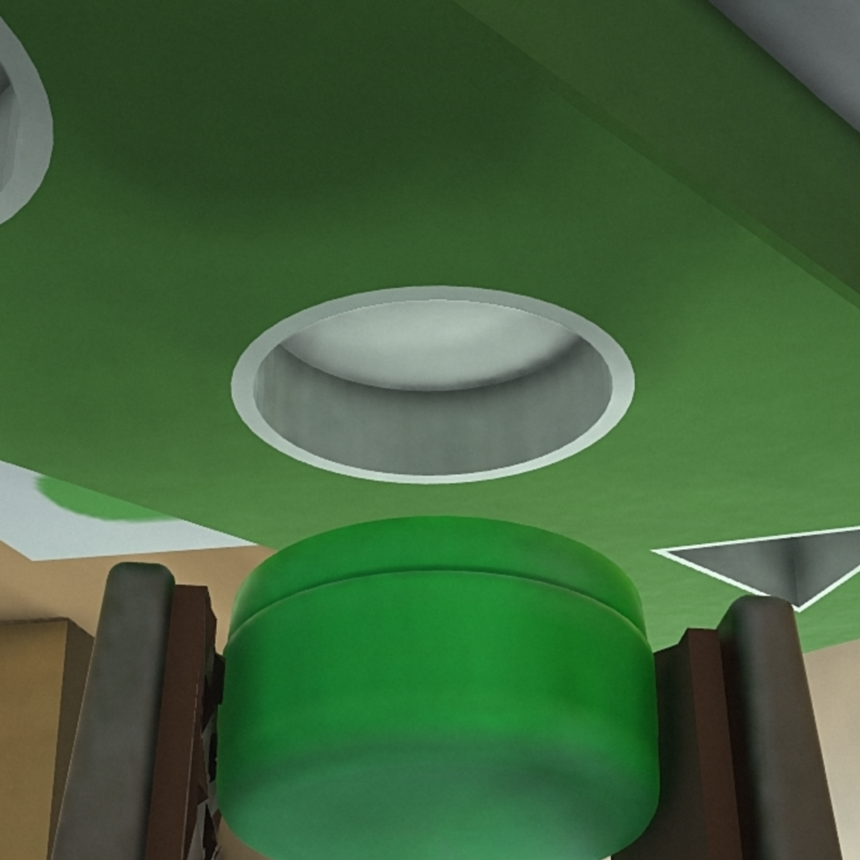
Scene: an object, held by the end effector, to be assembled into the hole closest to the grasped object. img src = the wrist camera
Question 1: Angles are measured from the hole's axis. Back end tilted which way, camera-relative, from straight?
Toward the camera.
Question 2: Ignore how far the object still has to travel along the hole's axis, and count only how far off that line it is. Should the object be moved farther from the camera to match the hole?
Yes
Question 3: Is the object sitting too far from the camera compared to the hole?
No
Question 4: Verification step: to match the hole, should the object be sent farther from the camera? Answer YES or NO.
YES
